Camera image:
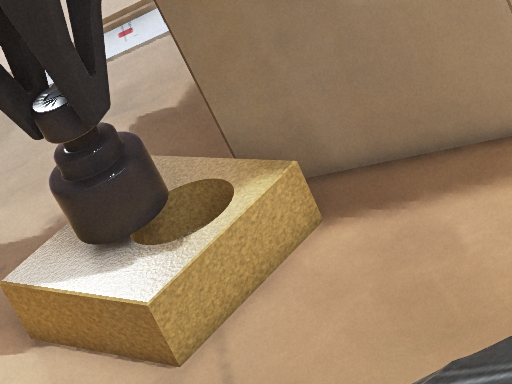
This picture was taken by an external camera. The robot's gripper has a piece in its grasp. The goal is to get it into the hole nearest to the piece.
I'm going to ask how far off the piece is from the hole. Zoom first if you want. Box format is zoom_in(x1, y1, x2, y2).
zoom_in(0, 30, 300, 330)
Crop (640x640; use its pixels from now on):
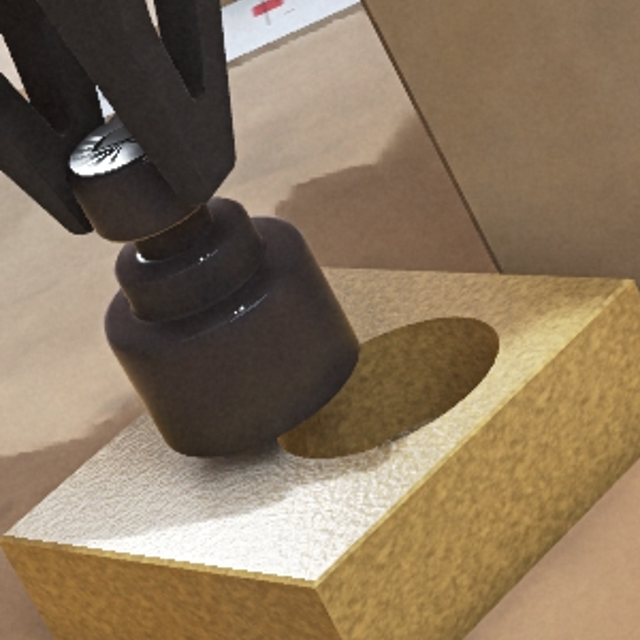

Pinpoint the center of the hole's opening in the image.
x=387, y=386

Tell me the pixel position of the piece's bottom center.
x=260, y=387

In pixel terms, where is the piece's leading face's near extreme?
x=282, y=434

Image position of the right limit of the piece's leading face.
x=356, y=335

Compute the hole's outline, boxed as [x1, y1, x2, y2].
[276, 317, 499, 458]

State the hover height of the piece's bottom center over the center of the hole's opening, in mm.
6

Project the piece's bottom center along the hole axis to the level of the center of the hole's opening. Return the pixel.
x=276, y=418

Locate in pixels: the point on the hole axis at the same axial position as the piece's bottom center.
x=371, y=353

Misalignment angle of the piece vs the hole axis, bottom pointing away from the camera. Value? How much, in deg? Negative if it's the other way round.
+4

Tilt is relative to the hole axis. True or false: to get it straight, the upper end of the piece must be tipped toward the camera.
False

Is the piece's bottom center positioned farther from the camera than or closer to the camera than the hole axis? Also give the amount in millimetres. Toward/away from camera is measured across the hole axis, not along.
8 mm farther

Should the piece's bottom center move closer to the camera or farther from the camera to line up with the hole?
closer

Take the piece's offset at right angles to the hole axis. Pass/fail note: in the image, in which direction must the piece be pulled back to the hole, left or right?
Right

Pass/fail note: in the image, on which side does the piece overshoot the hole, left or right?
Left

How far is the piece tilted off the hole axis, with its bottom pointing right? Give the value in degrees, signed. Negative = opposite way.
+1

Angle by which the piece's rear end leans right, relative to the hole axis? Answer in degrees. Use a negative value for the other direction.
-1
